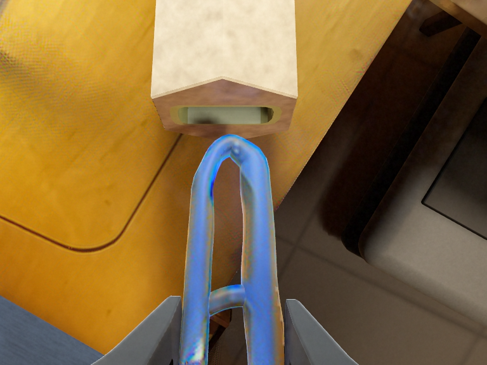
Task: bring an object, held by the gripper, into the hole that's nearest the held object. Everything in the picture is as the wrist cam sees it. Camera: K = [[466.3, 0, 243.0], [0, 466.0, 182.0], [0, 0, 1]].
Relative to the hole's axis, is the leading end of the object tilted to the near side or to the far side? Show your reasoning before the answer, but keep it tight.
If it were straight, the object would be seen about 69° from end-on
It's seen about 65° from end-on
Its rear end leans 69 - 65 = 4° to the near side, so its leading end points to the far side
So: far side
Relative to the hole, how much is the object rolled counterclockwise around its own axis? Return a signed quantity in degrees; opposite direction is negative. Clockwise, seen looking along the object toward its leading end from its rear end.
-1
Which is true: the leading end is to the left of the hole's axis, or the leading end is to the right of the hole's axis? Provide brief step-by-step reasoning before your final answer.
Leading end at [231, 137], hole at [225, 115]
Gap along the axis ≈ 8.1 mm
Pushed straight in, it lands at [231, 111]
Its miss has a component of 6.0 px right
Scale that way ≈ 3.46 px/mm
Offset = 6.0 / 3.46 = 1.7 mm
So: right
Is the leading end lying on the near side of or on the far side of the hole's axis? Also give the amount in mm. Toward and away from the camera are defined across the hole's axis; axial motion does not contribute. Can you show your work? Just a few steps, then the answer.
Leading end at [231, 137], hole at [225, 115]
Gap along the axis ≈ 8.1 mm
Pushed straight in, it lands at [231, 111]
Its miss has a component of 4.8 px to the near side
Scale that way ≈ 1.42 px/mm
Offset = 4.8 / 1.42 = 3.4 mm
So: near side, 3.4 mm
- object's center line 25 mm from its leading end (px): [230, 224]
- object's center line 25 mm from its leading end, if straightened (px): [231, 225]
